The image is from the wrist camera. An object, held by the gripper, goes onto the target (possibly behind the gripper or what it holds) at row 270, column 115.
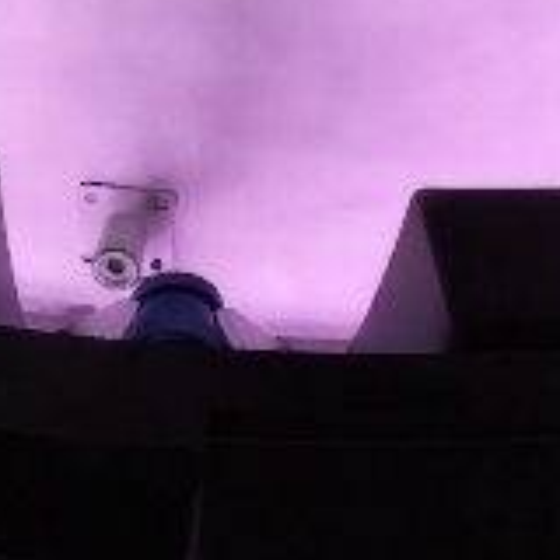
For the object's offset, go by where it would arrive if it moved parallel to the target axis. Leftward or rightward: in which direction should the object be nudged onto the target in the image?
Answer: Leftward
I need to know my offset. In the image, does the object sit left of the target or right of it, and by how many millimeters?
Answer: Right of it, 10.3 mm
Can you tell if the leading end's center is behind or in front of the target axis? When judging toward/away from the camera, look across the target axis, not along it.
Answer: in front
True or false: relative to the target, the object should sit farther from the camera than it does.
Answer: True
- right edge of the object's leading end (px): (224,311)
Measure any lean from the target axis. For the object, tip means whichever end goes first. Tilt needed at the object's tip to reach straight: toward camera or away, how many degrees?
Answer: Away, 8°
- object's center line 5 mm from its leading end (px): (175,325)
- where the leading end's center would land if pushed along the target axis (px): (181,257)
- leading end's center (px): (176,305)
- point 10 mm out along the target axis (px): (109,299)
